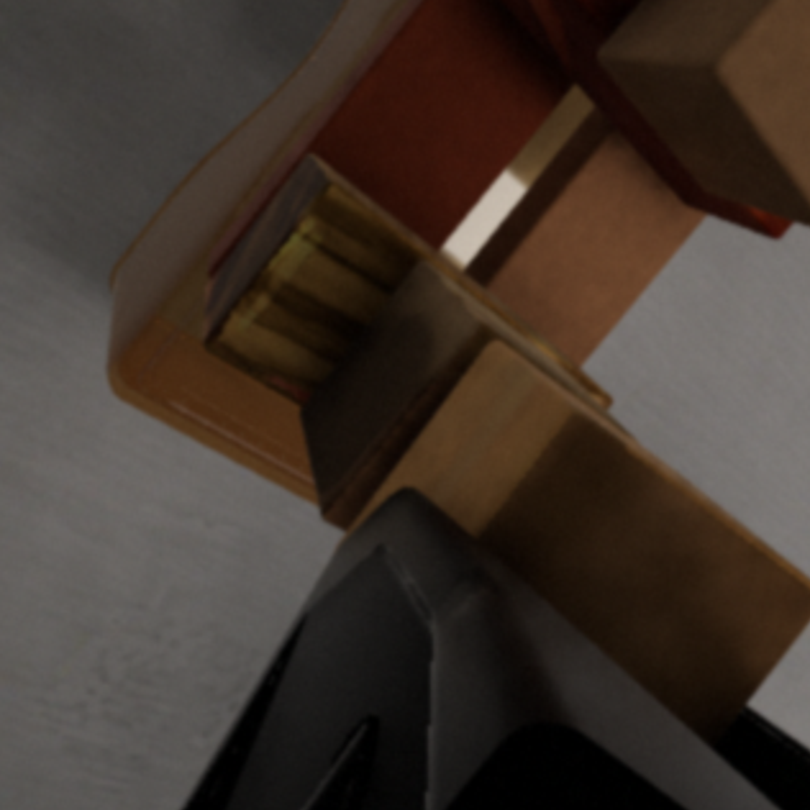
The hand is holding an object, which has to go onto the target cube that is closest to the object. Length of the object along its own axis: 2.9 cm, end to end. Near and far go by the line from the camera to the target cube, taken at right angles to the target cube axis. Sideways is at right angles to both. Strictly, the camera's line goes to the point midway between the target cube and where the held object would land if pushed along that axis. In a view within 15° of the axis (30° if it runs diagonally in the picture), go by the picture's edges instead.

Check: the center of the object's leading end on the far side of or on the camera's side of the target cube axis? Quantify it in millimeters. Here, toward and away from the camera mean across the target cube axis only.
0.4 mm to the far side
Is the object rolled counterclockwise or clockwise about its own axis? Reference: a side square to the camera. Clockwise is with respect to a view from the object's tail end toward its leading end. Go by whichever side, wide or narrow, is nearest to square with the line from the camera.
counterclockwise
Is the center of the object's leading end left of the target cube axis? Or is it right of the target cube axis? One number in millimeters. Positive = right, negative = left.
0.4
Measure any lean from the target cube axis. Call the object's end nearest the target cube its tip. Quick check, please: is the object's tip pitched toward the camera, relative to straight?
No
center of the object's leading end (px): (514, 511)
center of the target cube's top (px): (492, 482)
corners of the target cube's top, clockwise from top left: (482, 320), (646, 446), (501, 617), (316, 523)
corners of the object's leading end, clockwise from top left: (491, 334), (682, 475), (534, 669), (330, 550)
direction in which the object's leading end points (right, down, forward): [-0.23, -0.21, 0.95]
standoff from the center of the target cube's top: 6.3 mm
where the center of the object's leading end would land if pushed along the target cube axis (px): (497, 483)
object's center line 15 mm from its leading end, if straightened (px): (567, 595)
